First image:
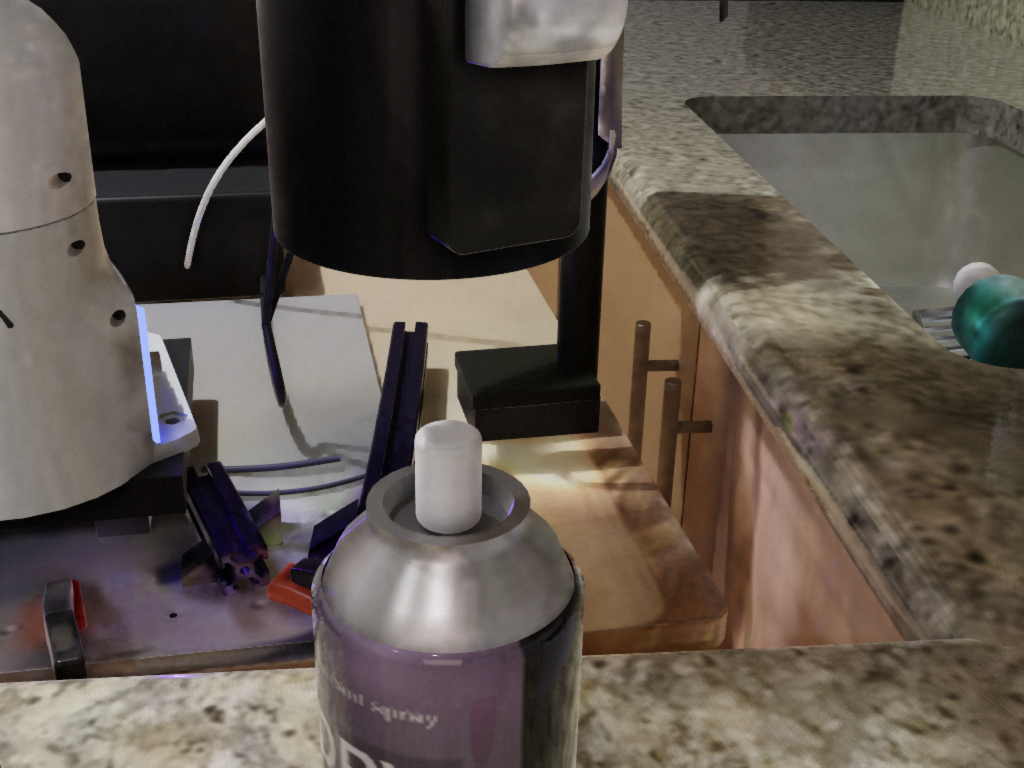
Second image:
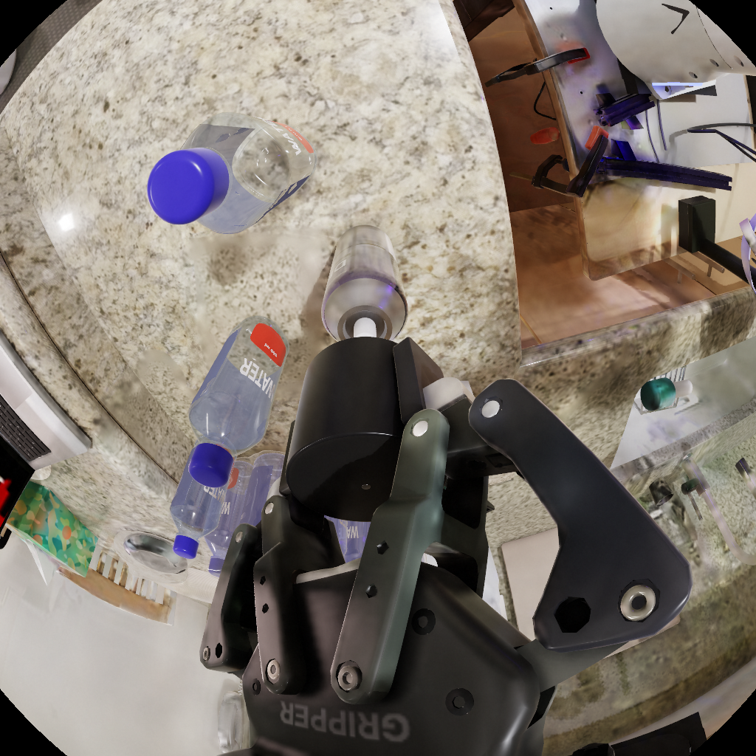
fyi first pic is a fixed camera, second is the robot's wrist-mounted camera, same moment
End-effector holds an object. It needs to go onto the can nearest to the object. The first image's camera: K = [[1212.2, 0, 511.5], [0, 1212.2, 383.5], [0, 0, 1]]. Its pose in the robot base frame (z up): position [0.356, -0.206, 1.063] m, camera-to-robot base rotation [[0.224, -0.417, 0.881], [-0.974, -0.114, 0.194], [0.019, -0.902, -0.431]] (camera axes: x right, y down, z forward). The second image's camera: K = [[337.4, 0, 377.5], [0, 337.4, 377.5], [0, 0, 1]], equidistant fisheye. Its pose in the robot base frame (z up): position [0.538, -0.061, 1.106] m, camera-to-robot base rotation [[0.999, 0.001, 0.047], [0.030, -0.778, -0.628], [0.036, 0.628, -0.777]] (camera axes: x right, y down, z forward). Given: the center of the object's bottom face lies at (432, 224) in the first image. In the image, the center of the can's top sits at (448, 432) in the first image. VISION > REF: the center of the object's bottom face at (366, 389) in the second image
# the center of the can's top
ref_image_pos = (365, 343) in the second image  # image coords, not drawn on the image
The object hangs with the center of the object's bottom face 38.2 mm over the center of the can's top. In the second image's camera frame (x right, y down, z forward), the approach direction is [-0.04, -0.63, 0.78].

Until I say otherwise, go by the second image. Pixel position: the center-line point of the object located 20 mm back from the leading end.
(366, 424)
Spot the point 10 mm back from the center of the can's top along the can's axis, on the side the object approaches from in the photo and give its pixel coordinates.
(365, 355)
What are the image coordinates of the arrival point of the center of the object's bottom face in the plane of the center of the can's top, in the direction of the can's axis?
(365, 339)
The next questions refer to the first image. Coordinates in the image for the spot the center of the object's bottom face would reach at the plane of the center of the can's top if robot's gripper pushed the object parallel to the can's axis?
(434, 430)
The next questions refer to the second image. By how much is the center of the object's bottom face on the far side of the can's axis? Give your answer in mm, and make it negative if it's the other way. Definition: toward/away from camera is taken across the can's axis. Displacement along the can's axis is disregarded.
-3
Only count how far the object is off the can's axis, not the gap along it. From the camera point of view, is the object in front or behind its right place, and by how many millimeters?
In front, 3 mm
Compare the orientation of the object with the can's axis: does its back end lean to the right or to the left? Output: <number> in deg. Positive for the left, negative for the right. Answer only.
0.5
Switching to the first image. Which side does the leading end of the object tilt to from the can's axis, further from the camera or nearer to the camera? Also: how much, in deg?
0.5° further
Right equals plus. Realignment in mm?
2 mm
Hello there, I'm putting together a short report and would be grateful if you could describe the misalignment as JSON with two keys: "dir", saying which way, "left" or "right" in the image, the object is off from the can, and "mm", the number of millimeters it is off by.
{"dir": "left", "mm": 2}
